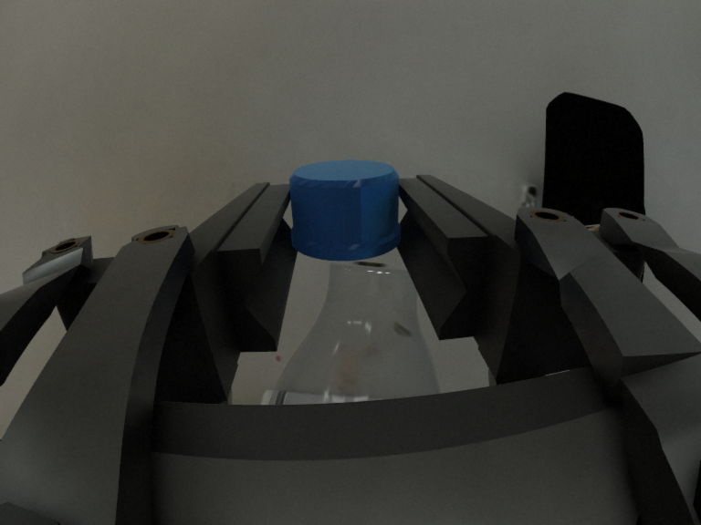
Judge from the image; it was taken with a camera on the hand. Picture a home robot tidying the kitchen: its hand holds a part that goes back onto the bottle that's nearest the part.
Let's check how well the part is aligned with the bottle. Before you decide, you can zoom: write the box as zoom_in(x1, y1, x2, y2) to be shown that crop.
zoom_in(180, 50, 460, 330)
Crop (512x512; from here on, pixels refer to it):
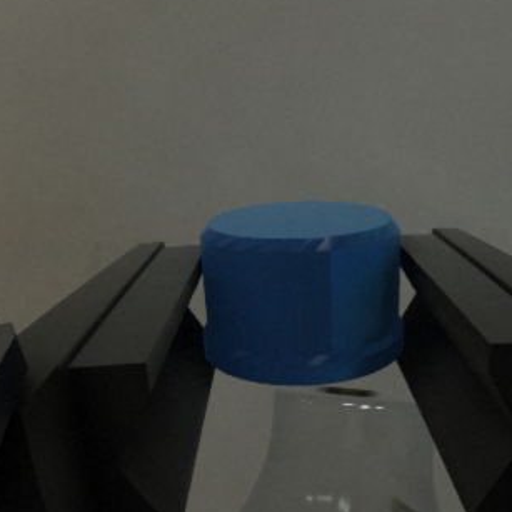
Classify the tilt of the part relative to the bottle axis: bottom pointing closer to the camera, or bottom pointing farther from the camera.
farther
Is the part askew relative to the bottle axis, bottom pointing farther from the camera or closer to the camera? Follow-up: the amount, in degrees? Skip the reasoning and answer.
farther, 22 degrees
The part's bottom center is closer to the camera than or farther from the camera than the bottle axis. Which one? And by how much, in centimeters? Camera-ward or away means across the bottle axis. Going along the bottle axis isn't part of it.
Can't tell exactly from this view: probably between 0.30 cm closer and 0.80 cm farther. A closer look or another angle would help.
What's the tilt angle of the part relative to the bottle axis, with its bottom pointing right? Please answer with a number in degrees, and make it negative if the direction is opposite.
6
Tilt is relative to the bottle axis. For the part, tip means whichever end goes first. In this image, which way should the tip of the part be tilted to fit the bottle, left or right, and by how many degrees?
Left, 6 degrees
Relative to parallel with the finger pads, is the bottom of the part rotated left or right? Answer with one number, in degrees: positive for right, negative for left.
0
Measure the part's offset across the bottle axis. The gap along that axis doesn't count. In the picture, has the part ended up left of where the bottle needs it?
Yes
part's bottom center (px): (304, 341)
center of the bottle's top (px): (356, 395)
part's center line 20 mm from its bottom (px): (299, 222)
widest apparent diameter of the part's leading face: 199 px
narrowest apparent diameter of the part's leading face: 78 px
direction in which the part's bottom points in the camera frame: [0.03, 0.89, 0.45]
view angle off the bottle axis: 84 degrees
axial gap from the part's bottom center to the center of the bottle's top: 0.75 cm
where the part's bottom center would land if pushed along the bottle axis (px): (300, 386)
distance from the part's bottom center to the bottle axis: 1.11 cm
